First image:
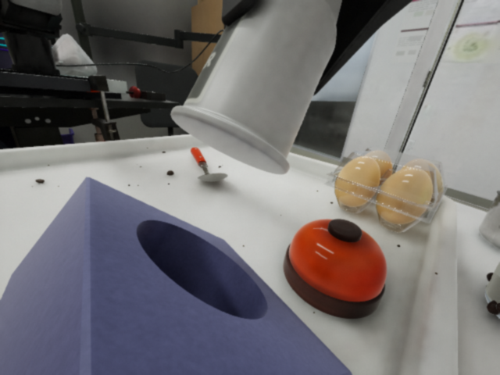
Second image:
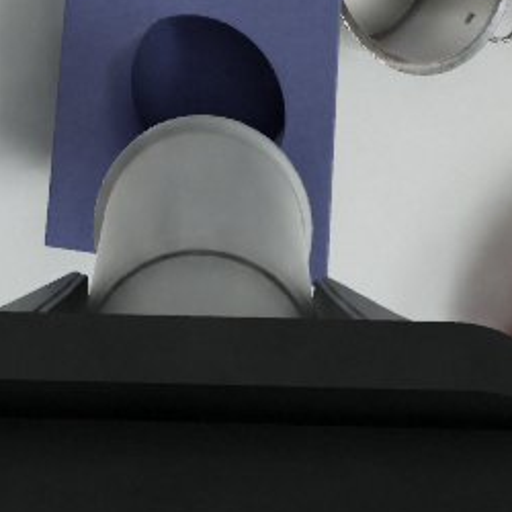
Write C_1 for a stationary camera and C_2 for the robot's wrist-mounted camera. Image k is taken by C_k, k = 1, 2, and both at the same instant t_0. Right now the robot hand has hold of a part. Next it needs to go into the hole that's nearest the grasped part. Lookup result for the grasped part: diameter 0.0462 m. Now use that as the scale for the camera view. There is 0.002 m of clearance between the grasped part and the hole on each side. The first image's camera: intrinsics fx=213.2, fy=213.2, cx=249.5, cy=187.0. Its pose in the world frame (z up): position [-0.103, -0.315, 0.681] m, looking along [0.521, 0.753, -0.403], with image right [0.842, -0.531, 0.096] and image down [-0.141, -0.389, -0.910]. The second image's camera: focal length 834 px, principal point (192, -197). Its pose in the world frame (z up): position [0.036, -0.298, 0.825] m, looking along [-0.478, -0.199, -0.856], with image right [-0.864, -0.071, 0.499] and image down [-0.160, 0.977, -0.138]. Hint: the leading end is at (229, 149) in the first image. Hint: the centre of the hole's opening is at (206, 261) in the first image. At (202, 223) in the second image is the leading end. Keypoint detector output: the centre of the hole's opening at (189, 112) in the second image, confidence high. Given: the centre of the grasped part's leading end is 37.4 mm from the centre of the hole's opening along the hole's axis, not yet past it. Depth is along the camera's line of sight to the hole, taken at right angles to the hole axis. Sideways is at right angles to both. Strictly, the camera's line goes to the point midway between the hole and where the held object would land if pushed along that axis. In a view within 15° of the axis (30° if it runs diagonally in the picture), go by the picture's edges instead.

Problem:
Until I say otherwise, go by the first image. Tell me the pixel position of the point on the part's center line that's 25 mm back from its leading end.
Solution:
(258, 89)
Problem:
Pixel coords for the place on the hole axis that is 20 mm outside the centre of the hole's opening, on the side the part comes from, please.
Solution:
(239, 213)
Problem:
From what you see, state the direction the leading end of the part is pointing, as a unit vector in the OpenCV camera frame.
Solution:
[-0.43, 0.90, -0.03]
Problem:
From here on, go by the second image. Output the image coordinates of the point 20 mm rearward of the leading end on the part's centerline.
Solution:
(201, 270)
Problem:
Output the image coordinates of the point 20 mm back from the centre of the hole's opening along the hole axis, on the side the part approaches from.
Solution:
(174, 132)
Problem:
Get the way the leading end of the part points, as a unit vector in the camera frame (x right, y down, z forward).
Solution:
[0.02, 0.05, 1.00]
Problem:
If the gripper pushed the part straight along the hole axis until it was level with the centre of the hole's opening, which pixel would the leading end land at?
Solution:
(225, 169)
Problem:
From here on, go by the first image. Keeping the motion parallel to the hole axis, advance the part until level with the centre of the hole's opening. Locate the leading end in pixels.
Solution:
(169, 233)
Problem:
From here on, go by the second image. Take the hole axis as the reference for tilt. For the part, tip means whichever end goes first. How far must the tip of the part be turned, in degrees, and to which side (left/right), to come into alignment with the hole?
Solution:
9.5 degrees, right
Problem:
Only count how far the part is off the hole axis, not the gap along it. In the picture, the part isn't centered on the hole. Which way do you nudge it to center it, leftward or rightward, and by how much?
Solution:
Leftward, 15.1 mm
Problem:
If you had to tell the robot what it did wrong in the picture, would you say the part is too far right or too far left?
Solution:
I'd say it's too far right.
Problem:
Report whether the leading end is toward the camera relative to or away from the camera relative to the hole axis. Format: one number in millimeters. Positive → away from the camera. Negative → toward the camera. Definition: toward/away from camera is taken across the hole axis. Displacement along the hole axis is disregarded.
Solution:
+7.1
